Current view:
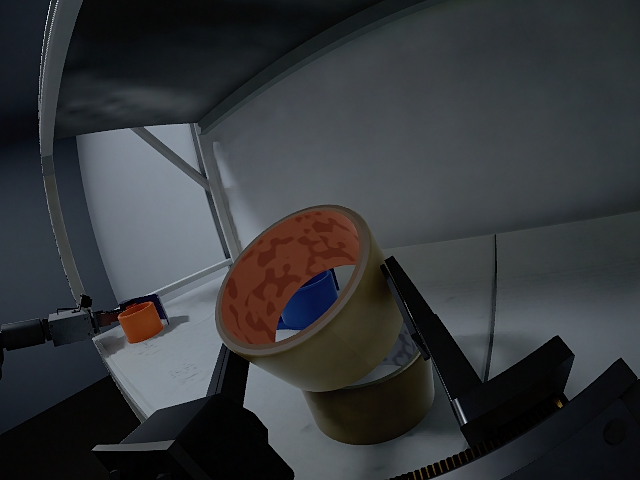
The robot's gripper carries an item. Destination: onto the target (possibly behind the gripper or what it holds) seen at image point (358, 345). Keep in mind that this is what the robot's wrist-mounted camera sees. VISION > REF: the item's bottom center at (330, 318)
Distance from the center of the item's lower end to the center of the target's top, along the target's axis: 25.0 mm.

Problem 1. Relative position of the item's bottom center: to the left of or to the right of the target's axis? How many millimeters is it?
11.4 mm left

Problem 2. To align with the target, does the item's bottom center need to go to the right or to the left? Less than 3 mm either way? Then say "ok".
right

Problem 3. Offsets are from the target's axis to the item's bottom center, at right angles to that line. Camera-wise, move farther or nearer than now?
Farther

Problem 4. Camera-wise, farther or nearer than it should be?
Nearer

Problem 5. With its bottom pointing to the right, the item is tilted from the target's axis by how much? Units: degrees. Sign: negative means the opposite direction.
+17

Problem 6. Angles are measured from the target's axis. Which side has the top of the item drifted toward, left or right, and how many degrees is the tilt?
Left, 17°

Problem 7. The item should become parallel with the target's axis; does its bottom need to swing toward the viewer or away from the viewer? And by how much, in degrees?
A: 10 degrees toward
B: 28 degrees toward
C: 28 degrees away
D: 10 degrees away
B
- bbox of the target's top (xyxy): [292, 311, 428, 392]
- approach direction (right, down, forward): [0.27, 0.95, 0.15]
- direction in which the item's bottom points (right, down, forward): [0.49, 0.66, 0.57]
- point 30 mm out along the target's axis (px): (346, 302)
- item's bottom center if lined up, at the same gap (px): (348, 309)
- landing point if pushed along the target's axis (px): (341, 353)
